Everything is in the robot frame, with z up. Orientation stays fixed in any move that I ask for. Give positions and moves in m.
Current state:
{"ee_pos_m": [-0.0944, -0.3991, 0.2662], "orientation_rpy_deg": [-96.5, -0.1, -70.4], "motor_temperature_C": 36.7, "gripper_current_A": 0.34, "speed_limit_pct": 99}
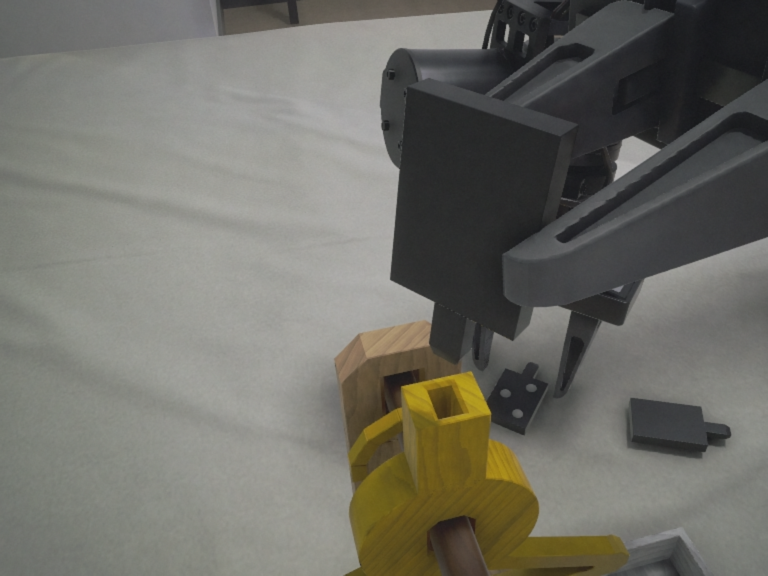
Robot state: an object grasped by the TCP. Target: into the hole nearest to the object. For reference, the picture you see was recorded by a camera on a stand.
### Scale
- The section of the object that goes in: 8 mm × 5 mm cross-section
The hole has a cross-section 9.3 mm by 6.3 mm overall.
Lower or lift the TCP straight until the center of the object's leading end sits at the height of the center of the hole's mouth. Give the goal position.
[-0.0944, -0.3991, 0.2504]
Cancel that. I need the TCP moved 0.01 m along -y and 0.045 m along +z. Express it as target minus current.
[0.0000, -0.0100, 0.0450]
